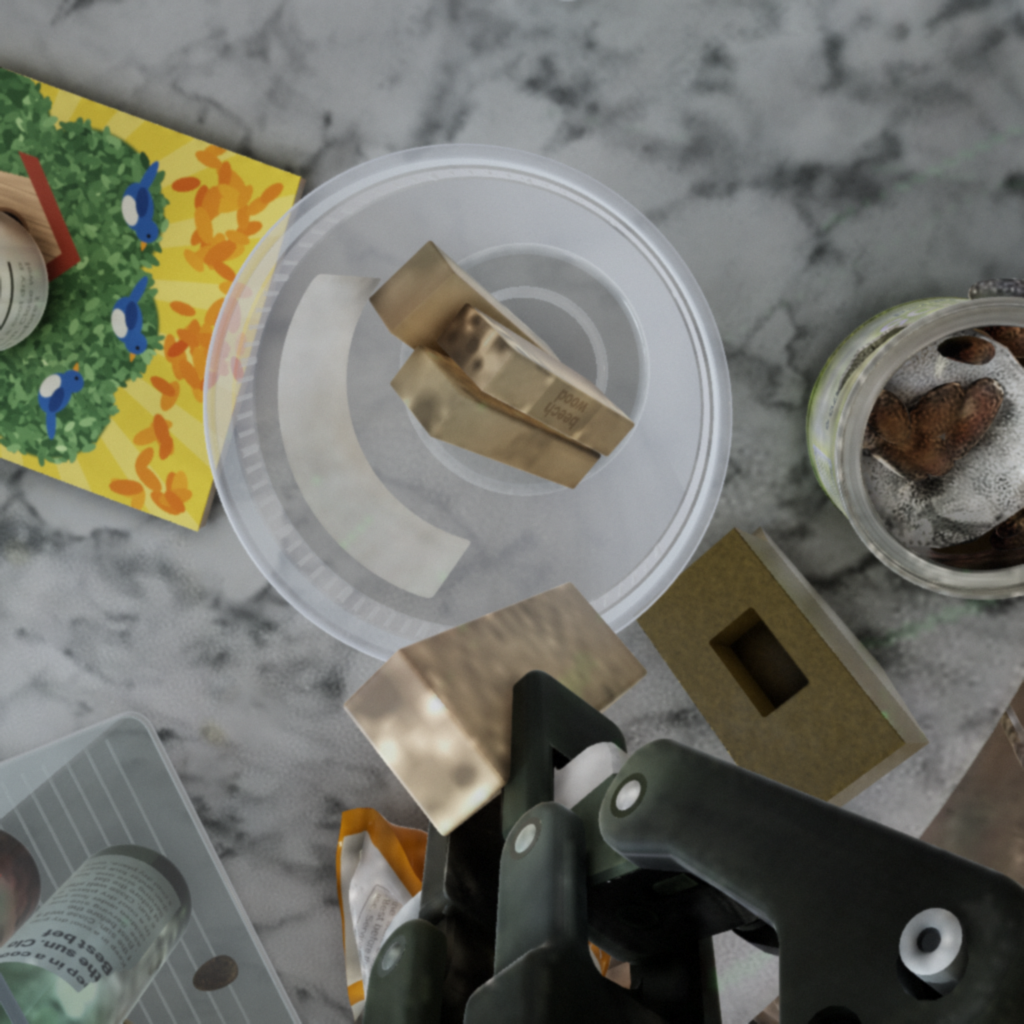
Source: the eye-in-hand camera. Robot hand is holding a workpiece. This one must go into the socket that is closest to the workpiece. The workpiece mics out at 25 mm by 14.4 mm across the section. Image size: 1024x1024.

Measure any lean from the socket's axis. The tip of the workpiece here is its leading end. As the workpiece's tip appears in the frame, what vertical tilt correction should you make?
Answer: Tip tilted down

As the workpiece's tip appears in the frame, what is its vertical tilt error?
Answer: Tip tilted up

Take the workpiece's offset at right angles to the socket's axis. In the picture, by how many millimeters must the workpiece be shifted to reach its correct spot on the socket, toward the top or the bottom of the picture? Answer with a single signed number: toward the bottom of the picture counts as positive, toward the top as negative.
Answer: -2.5 mm

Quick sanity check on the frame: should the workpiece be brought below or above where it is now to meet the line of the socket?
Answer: Above

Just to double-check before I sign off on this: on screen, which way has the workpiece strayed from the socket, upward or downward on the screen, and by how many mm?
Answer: Downward, 2.5 mm

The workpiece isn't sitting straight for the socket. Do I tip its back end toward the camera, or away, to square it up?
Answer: Away

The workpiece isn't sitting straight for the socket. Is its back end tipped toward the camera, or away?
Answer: Toward

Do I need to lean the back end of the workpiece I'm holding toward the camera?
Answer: No.
